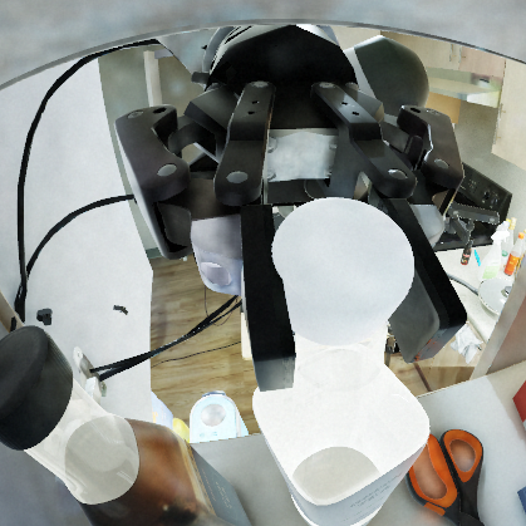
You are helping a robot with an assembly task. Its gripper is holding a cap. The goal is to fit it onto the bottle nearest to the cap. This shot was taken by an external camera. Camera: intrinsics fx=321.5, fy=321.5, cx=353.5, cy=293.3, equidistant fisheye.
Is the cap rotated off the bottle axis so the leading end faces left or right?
left
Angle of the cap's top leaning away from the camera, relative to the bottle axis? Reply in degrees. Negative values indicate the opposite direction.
-21.1
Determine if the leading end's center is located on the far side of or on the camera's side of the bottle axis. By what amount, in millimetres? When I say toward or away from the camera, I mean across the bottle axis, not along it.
2.4 mm to the far side
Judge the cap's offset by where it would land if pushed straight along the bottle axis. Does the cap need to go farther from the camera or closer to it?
Closer to the camera, by 2.4 mm.
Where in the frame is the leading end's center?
(333, 288)
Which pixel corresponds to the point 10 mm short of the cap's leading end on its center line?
(340, 266)
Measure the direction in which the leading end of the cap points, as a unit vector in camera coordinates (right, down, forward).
[-0.22, 0.47, 0.86]
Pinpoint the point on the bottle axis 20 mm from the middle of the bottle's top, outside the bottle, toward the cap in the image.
(340, 256)
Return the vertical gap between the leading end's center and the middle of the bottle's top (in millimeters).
9.1
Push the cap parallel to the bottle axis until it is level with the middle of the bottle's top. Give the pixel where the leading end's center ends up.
(333, 314)
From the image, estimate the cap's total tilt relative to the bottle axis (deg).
23.3
